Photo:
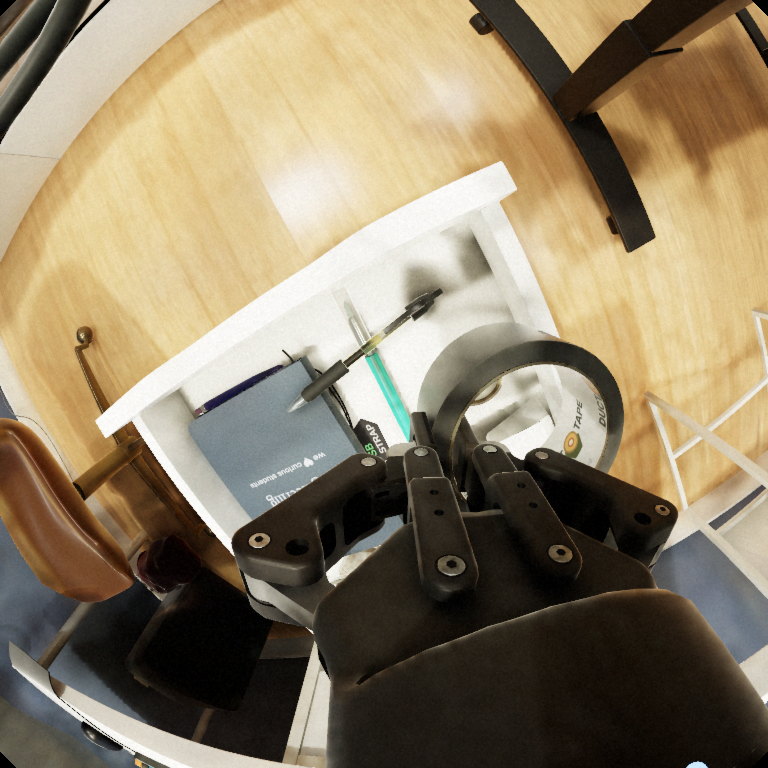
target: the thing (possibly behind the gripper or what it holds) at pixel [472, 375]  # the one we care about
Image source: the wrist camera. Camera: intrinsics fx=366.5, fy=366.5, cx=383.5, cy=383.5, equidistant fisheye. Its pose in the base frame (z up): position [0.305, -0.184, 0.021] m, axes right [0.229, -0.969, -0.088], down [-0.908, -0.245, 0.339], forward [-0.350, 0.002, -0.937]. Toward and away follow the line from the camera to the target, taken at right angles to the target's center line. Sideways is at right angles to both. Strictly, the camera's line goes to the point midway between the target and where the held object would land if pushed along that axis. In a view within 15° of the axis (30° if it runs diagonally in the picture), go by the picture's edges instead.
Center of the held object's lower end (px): [502, 407]
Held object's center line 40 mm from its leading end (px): [528, 439]
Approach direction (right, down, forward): [0.09, -0.34, 0.94]
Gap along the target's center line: 62.6 mm
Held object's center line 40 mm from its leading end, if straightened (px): [519, 441]
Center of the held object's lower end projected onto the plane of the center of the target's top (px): [483, 372]
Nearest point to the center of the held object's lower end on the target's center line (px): [487, 410]
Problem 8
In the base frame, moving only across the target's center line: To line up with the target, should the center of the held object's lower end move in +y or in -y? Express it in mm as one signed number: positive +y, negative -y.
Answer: 7.7
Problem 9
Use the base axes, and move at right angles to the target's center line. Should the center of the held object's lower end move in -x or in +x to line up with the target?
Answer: -x
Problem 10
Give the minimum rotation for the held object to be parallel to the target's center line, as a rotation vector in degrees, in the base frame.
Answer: [-6, -3, 0]
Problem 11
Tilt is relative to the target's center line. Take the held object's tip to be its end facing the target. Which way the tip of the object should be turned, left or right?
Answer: It should be turned to the right.
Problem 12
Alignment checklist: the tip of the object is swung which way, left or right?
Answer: left
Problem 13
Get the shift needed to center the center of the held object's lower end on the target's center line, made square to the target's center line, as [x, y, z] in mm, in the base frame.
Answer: [-4.0, 7.7, 0.0]
